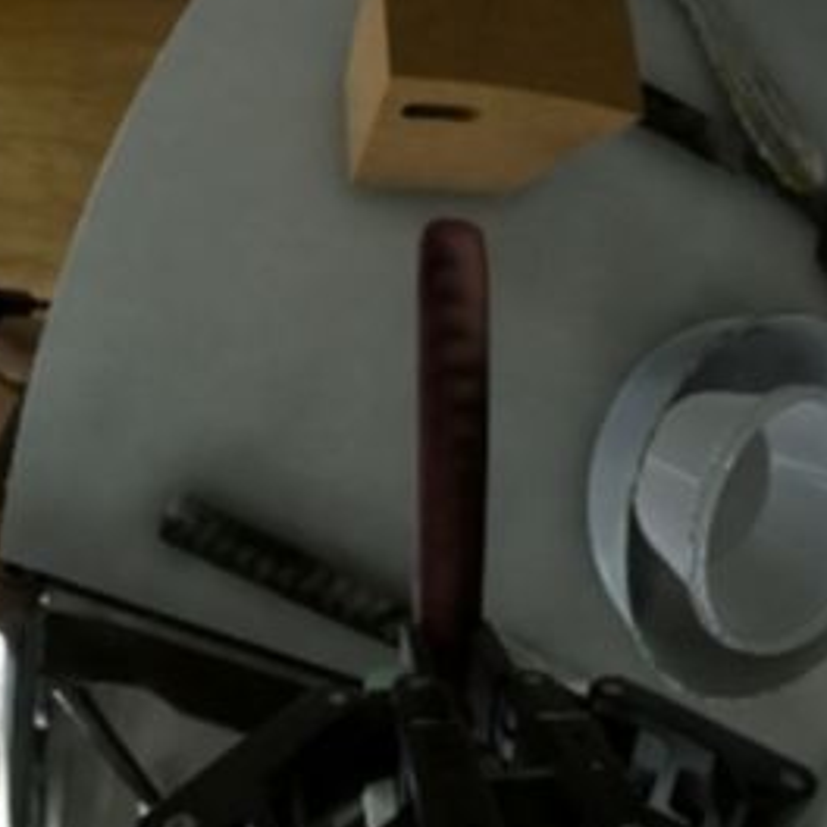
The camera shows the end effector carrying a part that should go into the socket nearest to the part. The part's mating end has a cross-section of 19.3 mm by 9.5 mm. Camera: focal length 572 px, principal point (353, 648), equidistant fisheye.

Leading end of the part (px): (449, 221)
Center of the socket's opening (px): (441, 112)
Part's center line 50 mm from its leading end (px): (455, 399)
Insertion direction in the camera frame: [-0.05, -0.86, -0.51]
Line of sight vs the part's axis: 73°
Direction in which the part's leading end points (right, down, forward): [-0.04, -0.90, -0.43]
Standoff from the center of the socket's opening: 33 mm
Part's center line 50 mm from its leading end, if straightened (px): (453, 398)
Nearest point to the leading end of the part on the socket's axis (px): (447, 221)
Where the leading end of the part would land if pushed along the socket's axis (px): (443, 113)
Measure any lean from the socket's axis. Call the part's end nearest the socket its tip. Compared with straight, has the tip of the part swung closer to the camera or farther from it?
farther
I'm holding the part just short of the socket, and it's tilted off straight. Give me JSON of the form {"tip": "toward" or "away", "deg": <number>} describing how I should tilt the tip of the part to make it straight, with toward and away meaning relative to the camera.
{"tip": "toward", "deg": 5}
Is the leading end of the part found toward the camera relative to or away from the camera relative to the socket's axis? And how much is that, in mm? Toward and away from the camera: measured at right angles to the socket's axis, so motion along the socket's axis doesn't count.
Can't tell exactly from this view: somewhere between 7 mm toward and 4 mm away. I'd look again from closer, or from another side.
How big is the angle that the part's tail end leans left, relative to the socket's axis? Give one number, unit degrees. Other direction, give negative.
0
